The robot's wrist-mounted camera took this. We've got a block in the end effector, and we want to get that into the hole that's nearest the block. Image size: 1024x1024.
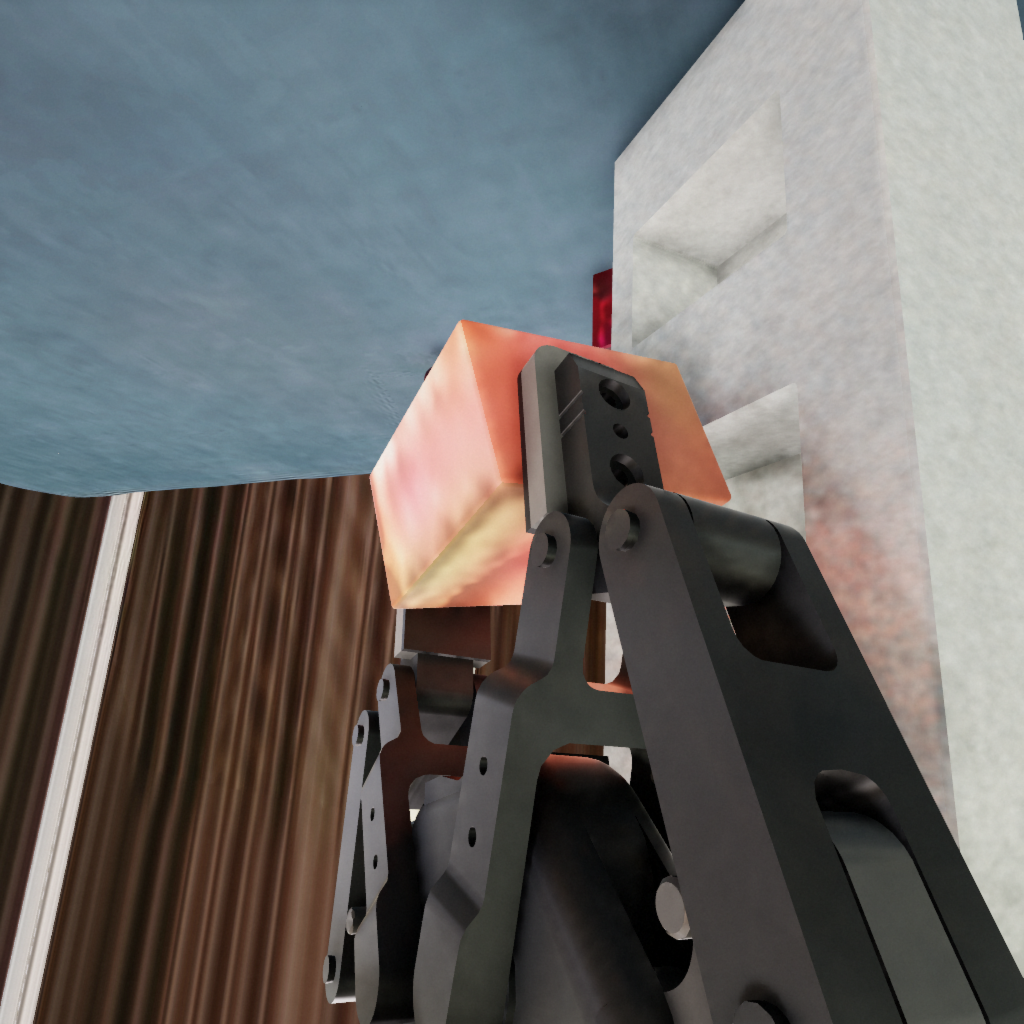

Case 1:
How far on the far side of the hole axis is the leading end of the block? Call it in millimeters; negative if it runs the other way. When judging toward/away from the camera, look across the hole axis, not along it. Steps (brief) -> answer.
Leading end at (628, 492), hole at (701, 505)
Gap along the axis ≈ 12.8 mm
Pushed straight in, it lands at (669, 500)
Its miss has a component of 32.2 px away from the camera
Scale that way ≈ 2.47 px/mm
Offset = 32.2 / 2.47 = 13.0 mm
=> 13.0
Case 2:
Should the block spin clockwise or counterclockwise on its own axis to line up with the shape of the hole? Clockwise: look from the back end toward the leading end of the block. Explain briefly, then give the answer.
Across its leading end, its midline runs from (606, 432) to (651, 557)
Matched to the hole, that would run from (619, 423) to (636, 564)
So it's rolled about 17° counterclockwise
=> Clockwise
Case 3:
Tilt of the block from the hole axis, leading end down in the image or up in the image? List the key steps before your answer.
Leading end at (628, 492)
50 mm back along its center line: (449, 484)
If it were straight, that would be at (440, 455)
The difference has a component of 25.8 px down in the image
At about 4.57 px/mm, that's 25.8 / 4.57 = 5.6 mm
Its back end leans asin(5.6 / 50) = 6° that way, so its leading end points up in the image
=> Up
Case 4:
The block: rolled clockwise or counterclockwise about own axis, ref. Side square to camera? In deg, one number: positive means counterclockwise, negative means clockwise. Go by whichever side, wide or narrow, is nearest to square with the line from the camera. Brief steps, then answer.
Across its leading end, its midline runs from (606, 432) to (651, 557)
Square to the camera, that would run from (631, 419) to (624, 564)
So it's rolled about 32° counterclockwise
=> 32
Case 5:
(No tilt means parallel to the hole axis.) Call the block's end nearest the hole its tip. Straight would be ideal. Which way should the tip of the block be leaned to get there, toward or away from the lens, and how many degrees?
Toward the lens, 9°
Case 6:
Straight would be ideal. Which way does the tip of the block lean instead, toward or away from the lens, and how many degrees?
Away from the lens, 9°
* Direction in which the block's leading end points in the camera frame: [0.85, 0.02, 0.52]
